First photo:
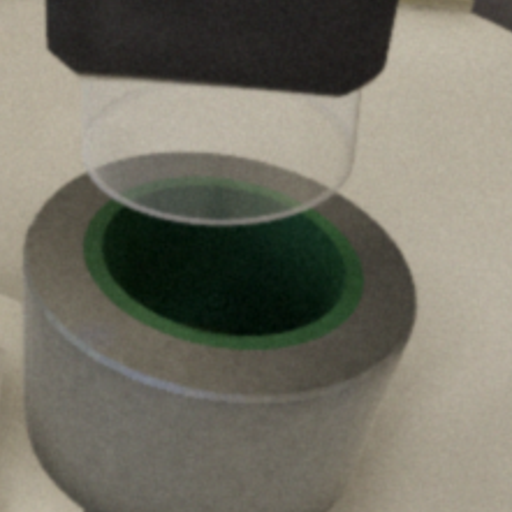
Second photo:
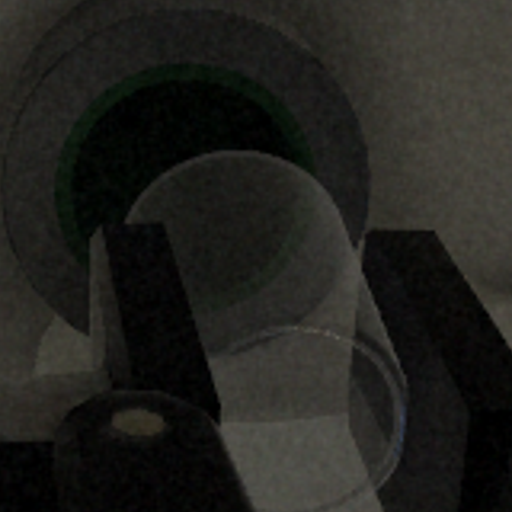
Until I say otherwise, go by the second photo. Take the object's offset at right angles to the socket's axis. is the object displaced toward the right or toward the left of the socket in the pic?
toward the right

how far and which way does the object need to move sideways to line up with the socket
2.6 mm left

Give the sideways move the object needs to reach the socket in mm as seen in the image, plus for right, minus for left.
-2.6 mm

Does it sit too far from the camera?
Yes.

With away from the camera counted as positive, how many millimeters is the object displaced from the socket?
4.1 mm

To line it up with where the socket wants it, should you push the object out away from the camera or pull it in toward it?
Pull in

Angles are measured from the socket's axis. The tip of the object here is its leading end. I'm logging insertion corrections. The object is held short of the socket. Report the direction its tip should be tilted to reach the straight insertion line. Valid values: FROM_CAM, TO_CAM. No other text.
FROM_CAM

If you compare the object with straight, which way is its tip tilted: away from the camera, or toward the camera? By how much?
Toward the camera, 8 degrees
